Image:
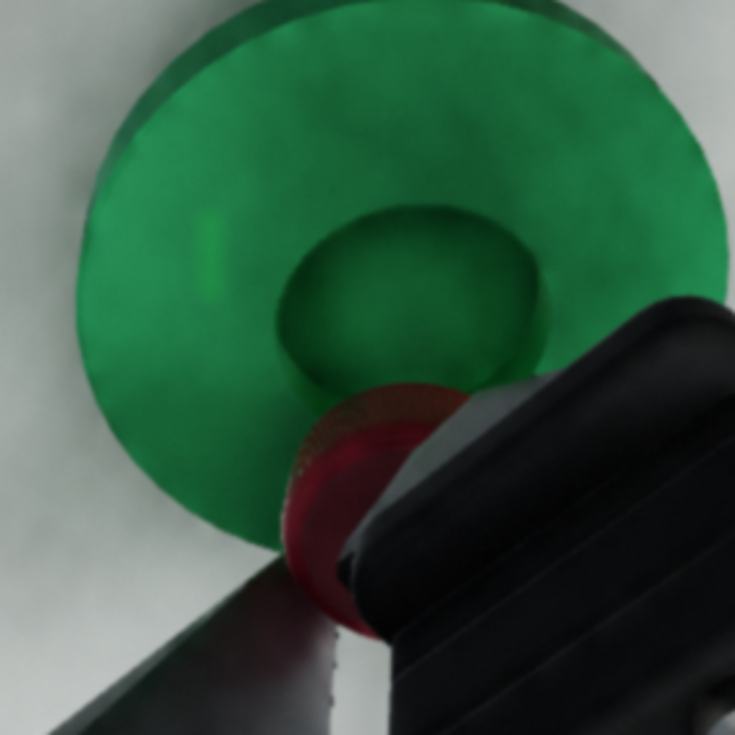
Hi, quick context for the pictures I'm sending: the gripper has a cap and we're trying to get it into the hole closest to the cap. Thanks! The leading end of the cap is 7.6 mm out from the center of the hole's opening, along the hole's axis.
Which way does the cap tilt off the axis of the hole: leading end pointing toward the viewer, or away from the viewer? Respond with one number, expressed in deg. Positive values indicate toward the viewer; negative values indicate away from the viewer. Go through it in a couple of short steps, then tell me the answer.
Leading end at [413, 495]
10 mm back along its center line: [410, 536]
If it were straight, that would be at [424, 548]
The difference has a component of 13.3 px toward the viewer
At about 6.18 px/mm, that's 13.3 / 6.18 = 2.2 mm
Its back end leans asin(2.2 / 10) = 13° that way, so its leading end points away from the viewer
=> -13
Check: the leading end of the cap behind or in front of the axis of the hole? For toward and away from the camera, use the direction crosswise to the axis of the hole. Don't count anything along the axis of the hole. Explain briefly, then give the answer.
Leading end at [413, 495], hole at [415, 331]
Gap along the axis ≈ 7.6 mm
Pushed straight in, it lands at [405, 457]
Its miss has a component of 120.8 px away from the viewer
Scale that way ≈ 6.45 px/mm
Offset = 120.8 / 6.45 = 18.7 mm
=> Behind
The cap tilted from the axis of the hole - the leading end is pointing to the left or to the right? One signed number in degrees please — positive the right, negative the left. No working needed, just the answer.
+7
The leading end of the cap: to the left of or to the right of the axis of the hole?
Left
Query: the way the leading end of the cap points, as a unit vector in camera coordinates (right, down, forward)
[0.00, -0.46, 0.89]
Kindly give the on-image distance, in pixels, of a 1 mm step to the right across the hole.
8.3
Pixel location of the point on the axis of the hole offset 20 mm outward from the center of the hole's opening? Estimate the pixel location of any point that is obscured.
[440, 430]
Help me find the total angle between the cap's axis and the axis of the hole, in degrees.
14
